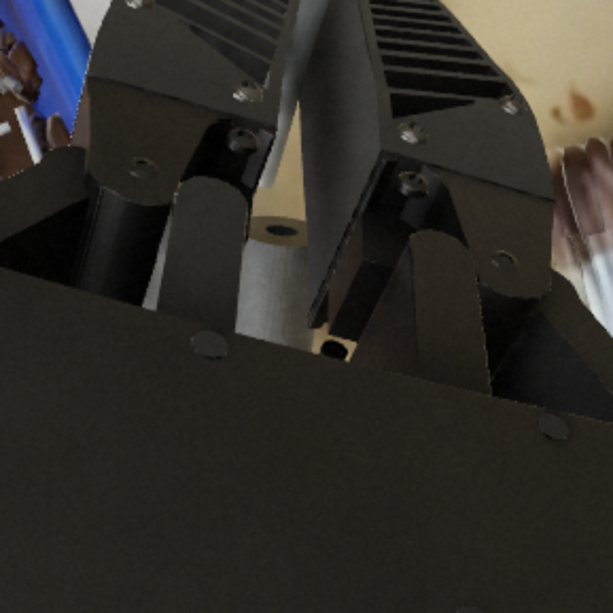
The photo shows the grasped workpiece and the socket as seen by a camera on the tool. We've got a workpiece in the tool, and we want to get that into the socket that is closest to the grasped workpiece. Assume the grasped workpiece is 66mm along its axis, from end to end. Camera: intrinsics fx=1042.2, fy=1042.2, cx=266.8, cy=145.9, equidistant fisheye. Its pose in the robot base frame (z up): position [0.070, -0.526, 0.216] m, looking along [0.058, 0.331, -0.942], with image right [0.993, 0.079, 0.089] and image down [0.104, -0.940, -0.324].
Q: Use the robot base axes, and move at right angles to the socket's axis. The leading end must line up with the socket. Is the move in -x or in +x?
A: +x

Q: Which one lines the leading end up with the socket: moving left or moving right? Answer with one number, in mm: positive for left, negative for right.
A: -5

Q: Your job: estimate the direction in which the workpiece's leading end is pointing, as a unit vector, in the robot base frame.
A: [-0.15, -0.82, -0.56]

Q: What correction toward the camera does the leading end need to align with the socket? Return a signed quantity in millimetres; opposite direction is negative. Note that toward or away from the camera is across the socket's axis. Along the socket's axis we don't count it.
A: -4

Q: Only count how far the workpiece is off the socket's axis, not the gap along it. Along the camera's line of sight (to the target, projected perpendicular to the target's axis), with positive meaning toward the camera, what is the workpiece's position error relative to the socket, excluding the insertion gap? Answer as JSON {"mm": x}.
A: {"mm": 4}

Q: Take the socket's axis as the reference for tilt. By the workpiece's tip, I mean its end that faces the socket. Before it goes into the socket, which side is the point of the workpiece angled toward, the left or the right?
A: It's angled toward the left.

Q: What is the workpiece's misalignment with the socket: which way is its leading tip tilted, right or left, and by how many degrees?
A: Left, 9 degrees

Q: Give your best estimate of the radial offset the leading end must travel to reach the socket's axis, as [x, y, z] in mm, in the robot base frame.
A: [4.9, 1.7, -2.7]

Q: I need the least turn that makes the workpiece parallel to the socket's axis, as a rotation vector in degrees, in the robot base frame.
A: [-1, -5, 7]

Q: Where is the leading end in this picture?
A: (260, 183)

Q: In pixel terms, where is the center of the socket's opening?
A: (281, 230)

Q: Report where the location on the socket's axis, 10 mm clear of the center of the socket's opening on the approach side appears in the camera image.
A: (288, 176)

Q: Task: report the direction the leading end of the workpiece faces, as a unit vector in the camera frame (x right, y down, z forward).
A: [-0.26, 0.93, 0.24]

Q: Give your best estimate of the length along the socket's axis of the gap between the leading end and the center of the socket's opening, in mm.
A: 9 mm

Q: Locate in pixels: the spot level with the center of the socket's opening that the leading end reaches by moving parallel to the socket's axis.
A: (254, 233)
